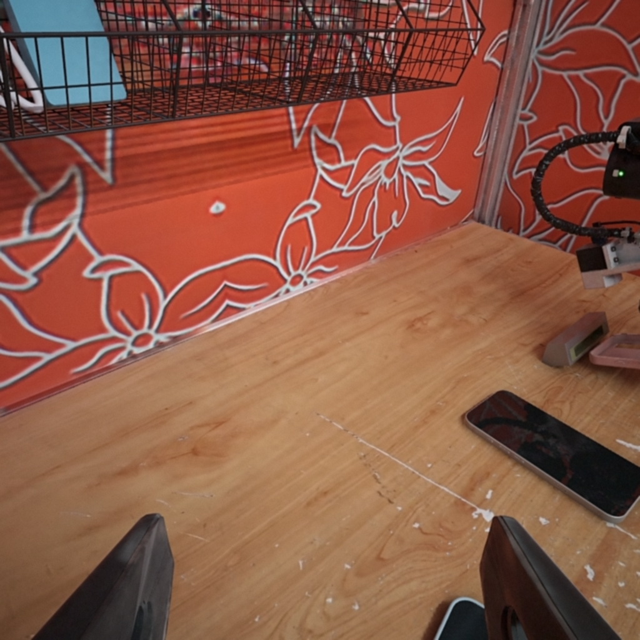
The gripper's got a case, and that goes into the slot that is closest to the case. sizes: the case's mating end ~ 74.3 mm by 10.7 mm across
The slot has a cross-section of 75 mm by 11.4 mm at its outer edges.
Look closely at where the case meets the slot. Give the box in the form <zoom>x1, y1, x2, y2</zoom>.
<zoom>520, 300, 640, 420</zoom>
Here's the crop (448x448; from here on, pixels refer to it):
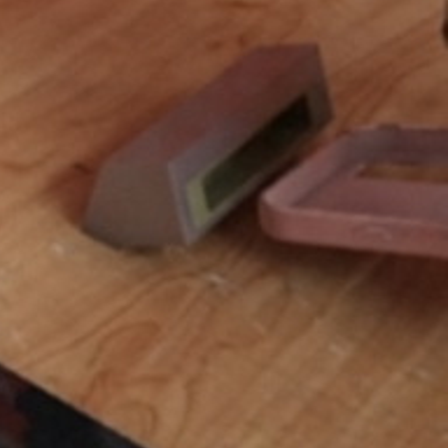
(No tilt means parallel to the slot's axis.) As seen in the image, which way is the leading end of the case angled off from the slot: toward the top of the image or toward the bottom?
top
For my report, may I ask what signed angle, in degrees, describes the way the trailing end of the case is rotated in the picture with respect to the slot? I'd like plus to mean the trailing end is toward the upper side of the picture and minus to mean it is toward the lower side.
-5.5°
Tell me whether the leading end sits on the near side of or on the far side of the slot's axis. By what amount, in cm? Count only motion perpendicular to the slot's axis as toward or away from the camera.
Far side, 0.52 cm
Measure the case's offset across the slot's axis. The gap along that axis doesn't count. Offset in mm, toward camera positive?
-5.2 mm
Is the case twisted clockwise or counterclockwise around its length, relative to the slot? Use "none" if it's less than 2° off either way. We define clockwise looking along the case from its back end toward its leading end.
none
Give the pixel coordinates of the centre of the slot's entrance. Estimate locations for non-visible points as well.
[259, 150]
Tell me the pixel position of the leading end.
[300, 177]
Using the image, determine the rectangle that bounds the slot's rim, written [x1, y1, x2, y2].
[200, 91, 313, 214]
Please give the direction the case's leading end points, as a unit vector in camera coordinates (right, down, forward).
[-0.61, -0.04, 0.79]
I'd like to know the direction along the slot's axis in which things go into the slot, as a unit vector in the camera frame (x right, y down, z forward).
[-0.60, 0.05, 0.80]
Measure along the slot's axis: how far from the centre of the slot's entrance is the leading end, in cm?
0.93 cm
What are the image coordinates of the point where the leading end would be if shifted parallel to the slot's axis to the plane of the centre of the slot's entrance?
[268, 178]
